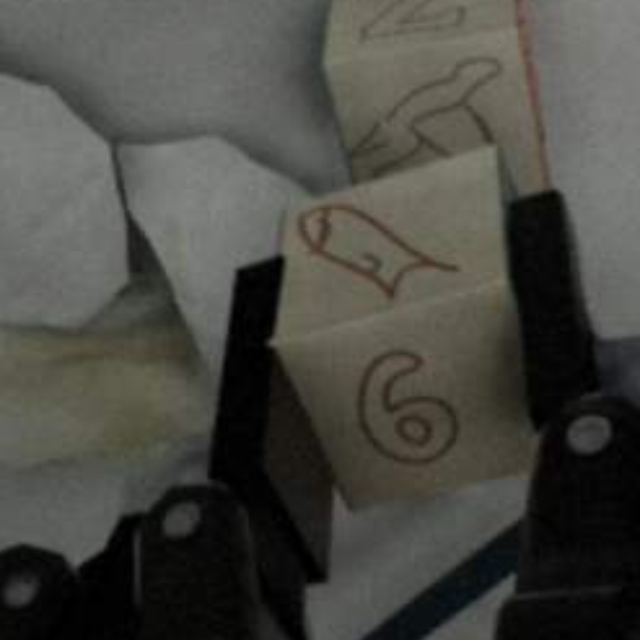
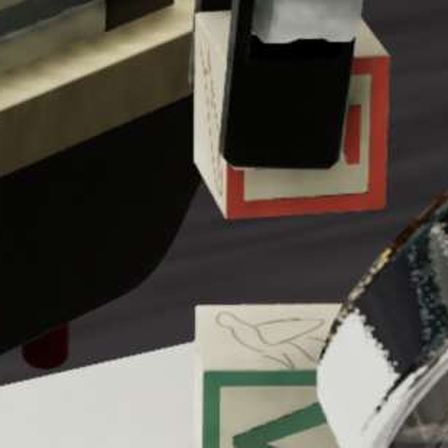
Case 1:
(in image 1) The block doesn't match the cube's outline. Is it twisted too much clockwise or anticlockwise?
anticlockwise
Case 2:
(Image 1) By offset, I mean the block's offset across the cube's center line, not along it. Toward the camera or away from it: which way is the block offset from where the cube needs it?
Away
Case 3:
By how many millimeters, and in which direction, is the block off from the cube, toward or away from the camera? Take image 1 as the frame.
1.6 mm away from the camera
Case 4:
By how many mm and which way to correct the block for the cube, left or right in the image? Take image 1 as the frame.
1.6 mm right
